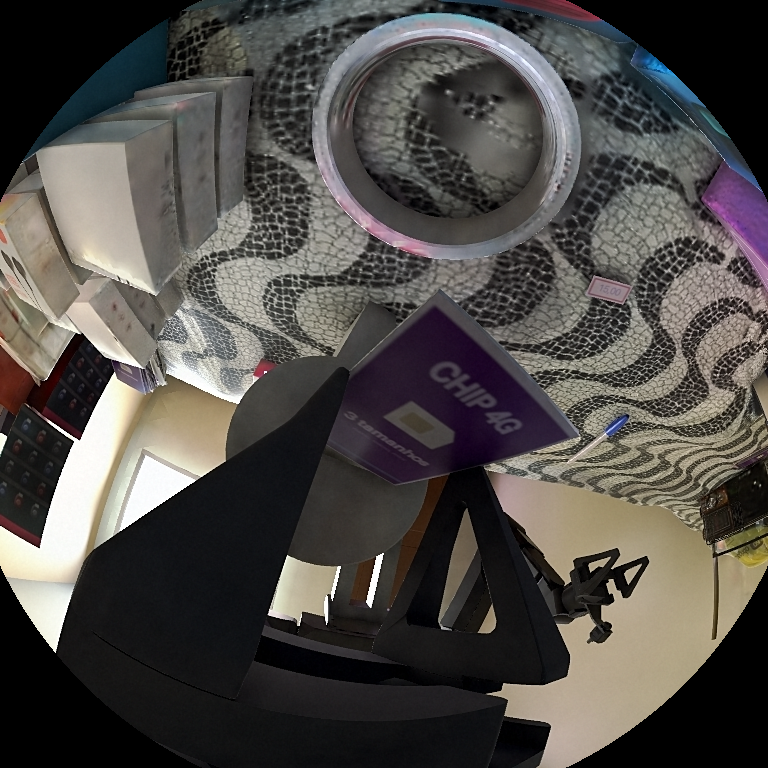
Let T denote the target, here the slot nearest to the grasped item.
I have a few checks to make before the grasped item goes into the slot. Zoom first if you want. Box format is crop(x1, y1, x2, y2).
crop(220, 230, 590, 600)
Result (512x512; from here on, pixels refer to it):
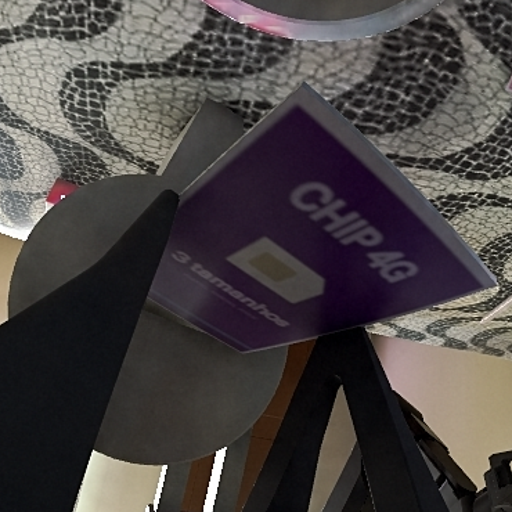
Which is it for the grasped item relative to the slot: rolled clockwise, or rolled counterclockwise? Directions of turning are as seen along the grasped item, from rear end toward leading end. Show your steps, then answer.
Across its leading end, its midline runs from [105, 267] to [242, 351]
Matched to the slot, that would run from [99, 280] to [245, 339]
So it's rolled about 10° clockwise
So: clockwise
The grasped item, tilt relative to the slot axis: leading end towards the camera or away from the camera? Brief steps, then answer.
Leading end at [177, 313]
50 mm back along its center line: [272, 273]
If it were straight, that would be at [260, 275]
The difference has a component of 11.5 px away from the camera
At about 3.46 px/mm, that's 11.5 / 3.46 = 3.3 mm
Its rear end leans asin(3.3 / 50) = 4° that way, so its leading end points towards the camera
So: towards
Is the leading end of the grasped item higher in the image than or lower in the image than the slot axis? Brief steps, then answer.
Leading end at [177, 313], slot at [165, 311]
Gap along the axis ≈ 7.9 mm
Pushed straight in, it lands at [168, 316]
Its miss has a component of 6.2 px down in the image
Scale that way ≈ 2.88 px/mm
Offset = 6.2 / 2.88 = 2.2 mm
So: lower
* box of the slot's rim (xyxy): [82, 272, 239, 343]
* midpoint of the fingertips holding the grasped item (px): [261, 275]
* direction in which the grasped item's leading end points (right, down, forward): [-0.54, 0.38, 0.75]
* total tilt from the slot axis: 4°
